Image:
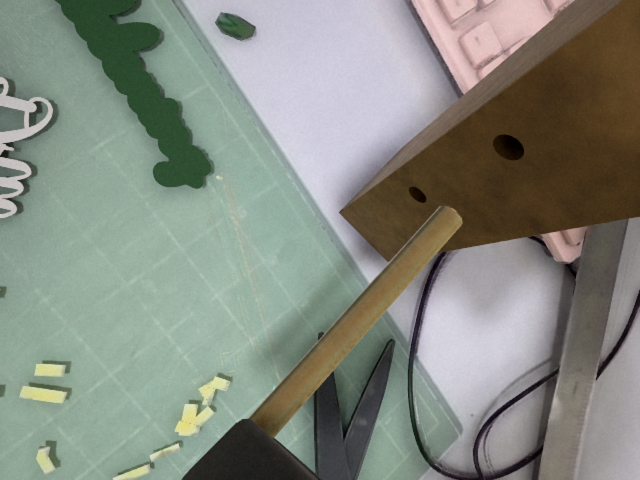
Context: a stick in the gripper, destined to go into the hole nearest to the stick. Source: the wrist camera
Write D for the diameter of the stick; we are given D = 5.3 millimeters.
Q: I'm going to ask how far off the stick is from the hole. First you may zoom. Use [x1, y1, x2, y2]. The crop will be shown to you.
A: [320, 40, 600, 320]
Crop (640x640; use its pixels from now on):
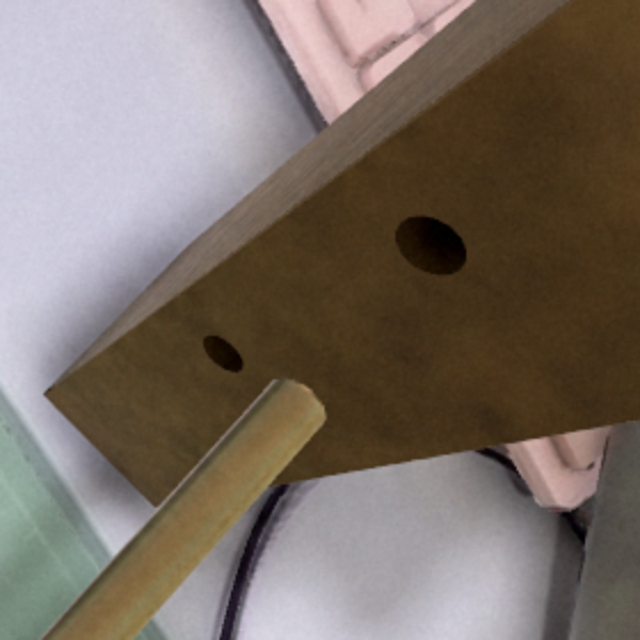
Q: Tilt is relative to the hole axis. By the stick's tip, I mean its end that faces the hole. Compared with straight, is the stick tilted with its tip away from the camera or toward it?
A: It's tilted with its tip toward the camera.
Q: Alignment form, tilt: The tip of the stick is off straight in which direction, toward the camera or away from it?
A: The tip is off straight by 4° toward the camera.
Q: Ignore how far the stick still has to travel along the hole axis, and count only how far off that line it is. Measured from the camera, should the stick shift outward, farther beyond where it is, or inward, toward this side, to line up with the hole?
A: Outward
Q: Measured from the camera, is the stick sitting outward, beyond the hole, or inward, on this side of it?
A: Inward
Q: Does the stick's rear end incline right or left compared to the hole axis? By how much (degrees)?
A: 1° left
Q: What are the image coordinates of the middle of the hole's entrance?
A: x=429, y=246
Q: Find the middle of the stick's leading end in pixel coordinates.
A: x=302, y=397
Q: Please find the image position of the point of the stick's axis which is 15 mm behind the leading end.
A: x=185, y=527
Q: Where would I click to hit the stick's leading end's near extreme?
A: x=311, y=386
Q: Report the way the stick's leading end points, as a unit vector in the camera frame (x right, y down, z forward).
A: [0.68, -0.71, 0.16]
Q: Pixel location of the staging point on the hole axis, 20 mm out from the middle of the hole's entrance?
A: x=302, y=391
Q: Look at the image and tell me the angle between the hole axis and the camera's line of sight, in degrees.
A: 50
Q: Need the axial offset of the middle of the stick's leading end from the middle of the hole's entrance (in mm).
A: 22.6
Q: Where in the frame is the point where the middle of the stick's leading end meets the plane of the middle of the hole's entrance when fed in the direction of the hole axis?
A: x=452, y=225
